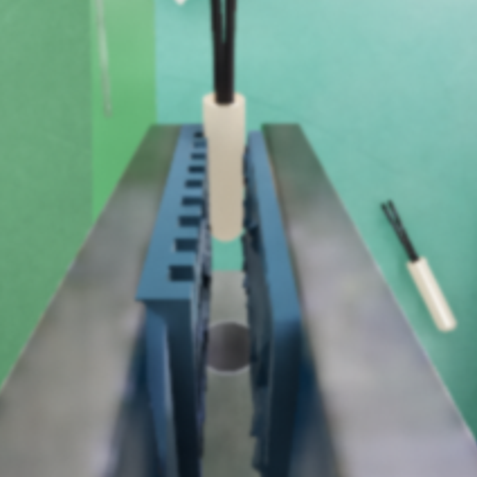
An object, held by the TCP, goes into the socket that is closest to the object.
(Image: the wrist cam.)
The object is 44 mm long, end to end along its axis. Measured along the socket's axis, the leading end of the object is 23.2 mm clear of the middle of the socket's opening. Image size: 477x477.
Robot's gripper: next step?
Move the object 2.9 mm closer to the camera. Then guide it straight in.
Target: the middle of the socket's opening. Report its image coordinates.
[228, 345]
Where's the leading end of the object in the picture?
[225, 234]
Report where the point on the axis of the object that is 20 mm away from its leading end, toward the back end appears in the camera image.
[224, 119]
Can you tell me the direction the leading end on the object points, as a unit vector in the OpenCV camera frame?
[0.01, 0.85, 0.53]
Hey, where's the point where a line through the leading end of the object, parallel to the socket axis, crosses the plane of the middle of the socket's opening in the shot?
[228, 333]
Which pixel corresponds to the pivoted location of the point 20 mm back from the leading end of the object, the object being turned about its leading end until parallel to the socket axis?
[221, 118]
